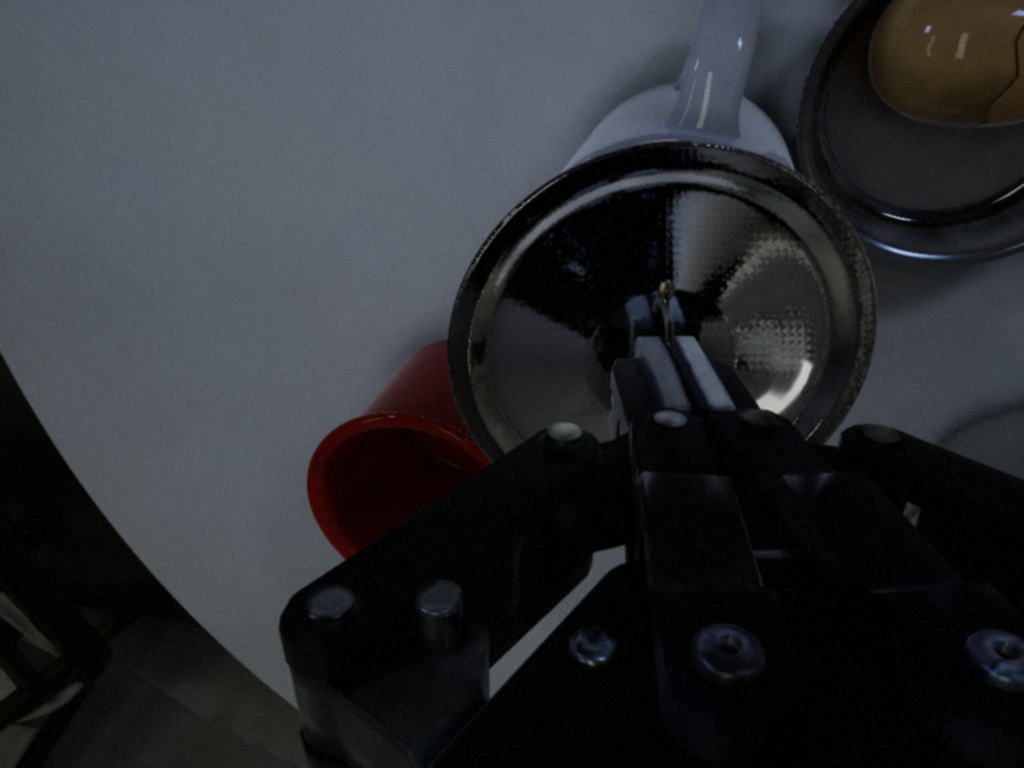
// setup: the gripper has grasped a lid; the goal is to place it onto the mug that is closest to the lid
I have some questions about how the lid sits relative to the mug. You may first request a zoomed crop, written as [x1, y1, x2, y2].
[350, 100, 880, 630]
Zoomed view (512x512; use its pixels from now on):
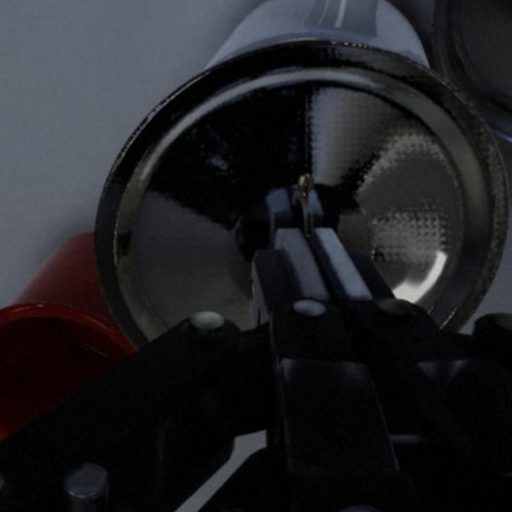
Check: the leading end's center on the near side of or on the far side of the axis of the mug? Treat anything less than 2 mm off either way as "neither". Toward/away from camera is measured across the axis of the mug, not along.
Far side
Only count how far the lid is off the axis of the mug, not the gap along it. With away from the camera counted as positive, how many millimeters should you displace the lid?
-3.7 mm
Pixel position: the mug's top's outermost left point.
(158,163)
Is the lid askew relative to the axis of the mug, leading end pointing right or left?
Left
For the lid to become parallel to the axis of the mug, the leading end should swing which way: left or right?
Right
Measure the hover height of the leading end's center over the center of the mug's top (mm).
28.5
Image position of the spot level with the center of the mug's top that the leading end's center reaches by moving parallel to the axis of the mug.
(305,198)
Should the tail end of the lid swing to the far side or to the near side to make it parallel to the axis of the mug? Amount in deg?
1° to the far side
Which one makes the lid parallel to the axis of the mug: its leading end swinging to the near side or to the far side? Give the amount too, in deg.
1° to the near side
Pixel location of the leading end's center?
(297,244)
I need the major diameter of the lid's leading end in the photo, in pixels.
350
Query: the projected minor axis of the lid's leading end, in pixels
299
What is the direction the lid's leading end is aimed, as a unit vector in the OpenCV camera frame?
[0.01, -0.50, 0.87]
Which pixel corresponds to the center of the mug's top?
(299,185)
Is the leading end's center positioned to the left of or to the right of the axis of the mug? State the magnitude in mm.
2.1 mm right
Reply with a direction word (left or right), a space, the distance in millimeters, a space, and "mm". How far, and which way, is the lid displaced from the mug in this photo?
right 2.1 mm
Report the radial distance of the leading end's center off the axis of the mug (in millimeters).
4.3
